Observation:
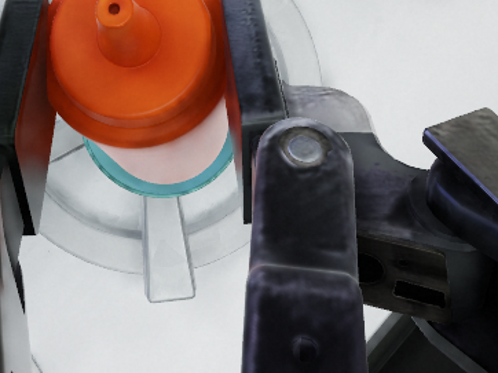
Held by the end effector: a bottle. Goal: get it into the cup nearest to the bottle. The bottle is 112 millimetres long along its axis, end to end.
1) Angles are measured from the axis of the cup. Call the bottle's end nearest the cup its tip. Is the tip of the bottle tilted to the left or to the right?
The tip is tilted to the right.
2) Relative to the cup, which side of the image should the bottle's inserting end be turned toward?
Left
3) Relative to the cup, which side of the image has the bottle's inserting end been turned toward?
Right
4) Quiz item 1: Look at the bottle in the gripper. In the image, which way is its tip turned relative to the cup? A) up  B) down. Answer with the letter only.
B
